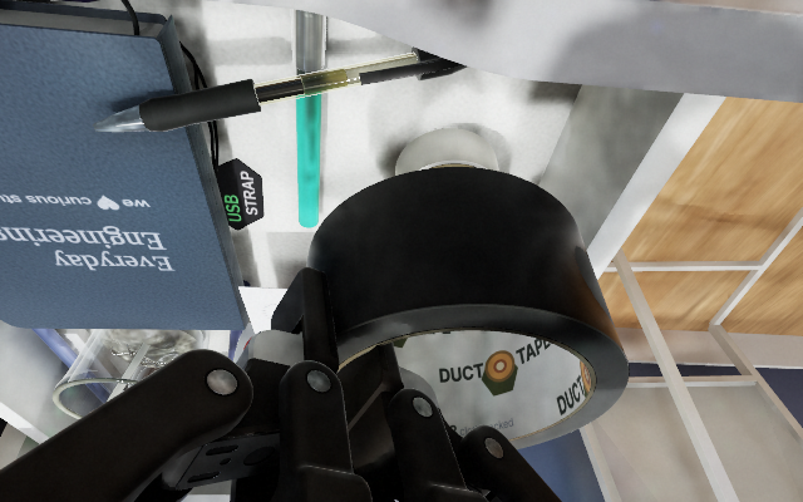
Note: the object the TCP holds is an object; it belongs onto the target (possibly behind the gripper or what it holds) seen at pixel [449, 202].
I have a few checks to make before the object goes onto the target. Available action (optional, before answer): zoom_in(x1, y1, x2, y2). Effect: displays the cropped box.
zoom_in(230, 20, 710, 500)
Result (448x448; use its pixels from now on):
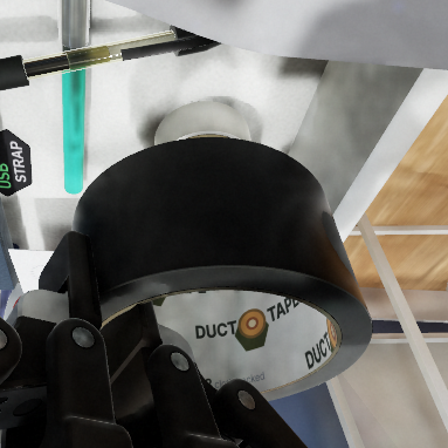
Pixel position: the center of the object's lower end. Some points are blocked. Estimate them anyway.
[198, 234]
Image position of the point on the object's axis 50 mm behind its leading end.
[210, 359]
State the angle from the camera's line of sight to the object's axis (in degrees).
52°
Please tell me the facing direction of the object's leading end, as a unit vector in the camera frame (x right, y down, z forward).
[-0.01, -0.76, 0.65]
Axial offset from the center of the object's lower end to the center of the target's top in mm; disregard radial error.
48.2 mm
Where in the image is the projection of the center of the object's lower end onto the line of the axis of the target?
[214, 254]
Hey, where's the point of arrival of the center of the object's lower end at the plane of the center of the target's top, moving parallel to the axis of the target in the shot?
[191, 149]
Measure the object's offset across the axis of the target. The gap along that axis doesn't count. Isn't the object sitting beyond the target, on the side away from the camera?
No
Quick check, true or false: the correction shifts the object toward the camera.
False
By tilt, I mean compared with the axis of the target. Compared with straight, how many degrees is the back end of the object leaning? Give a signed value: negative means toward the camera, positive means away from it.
-2°
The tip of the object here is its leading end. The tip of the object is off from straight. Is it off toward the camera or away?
away
